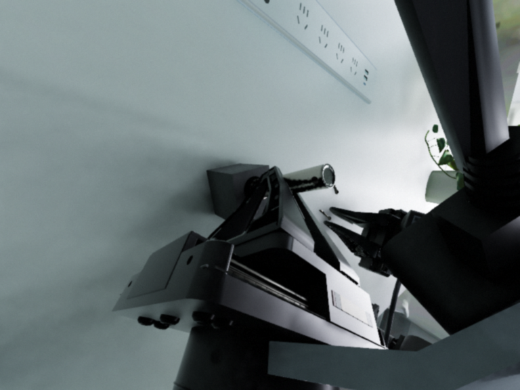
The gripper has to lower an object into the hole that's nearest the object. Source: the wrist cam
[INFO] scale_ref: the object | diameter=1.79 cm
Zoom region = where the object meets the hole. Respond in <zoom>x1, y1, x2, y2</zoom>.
<zoom>220, 130, 340, 250</zoom>
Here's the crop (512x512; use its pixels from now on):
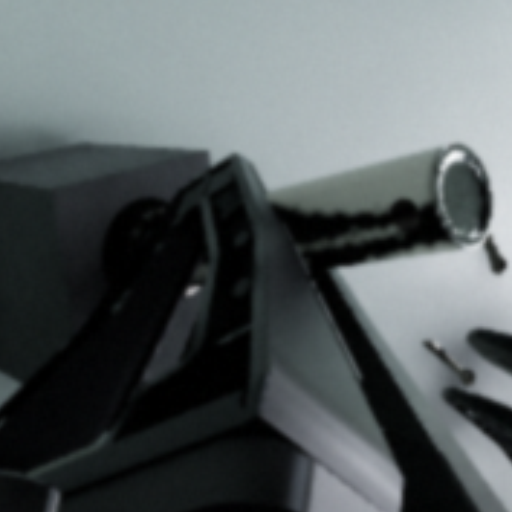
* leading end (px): (164, 255)
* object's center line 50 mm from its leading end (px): (379, 212)
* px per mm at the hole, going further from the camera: 4.1
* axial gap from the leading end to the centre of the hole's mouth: 3 mm
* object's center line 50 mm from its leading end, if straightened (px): (377, 304)
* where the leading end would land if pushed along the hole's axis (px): (156, 253)

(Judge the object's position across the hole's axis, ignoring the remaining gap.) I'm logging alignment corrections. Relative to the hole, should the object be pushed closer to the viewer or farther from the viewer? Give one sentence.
It should be pushed closer to the viewer.

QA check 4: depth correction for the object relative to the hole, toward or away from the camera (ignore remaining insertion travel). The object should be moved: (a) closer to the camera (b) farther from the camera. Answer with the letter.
a

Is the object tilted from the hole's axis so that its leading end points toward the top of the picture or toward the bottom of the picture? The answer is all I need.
down

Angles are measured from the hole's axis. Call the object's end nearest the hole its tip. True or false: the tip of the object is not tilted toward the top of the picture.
True

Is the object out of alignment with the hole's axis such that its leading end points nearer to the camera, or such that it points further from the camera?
further
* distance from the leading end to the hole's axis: 2 mm
